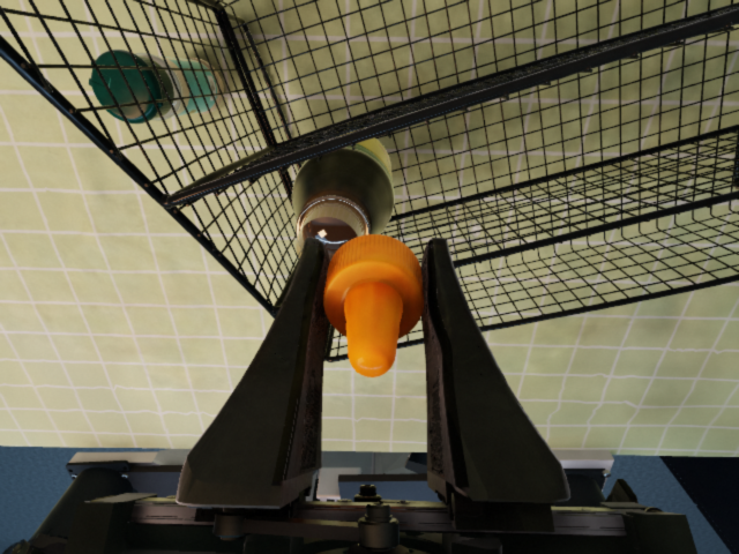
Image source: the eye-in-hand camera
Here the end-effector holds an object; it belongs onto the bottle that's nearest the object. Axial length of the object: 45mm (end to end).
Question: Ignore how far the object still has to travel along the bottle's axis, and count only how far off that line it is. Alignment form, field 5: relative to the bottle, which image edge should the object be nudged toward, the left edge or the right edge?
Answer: Left edge
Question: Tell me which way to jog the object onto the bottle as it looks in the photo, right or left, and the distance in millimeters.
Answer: Left, 18 millimeters
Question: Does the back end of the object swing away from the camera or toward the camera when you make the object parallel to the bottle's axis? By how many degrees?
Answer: 1 degree toward
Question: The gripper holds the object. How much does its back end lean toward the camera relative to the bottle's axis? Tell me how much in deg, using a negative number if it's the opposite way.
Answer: -1
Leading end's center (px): (374, 276)
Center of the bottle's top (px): (332, 235)
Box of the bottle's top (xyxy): [301, 205, 362, 262]
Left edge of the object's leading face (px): (328, 268)
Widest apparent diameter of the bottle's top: 62 px
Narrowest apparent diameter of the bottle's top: 57 px
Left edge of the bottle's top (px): (301, 229)
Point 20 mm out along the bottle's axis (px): (326, 254)
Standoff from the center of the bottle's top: 3.6 cm
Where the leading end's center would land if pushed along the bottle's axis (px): (375, 237)
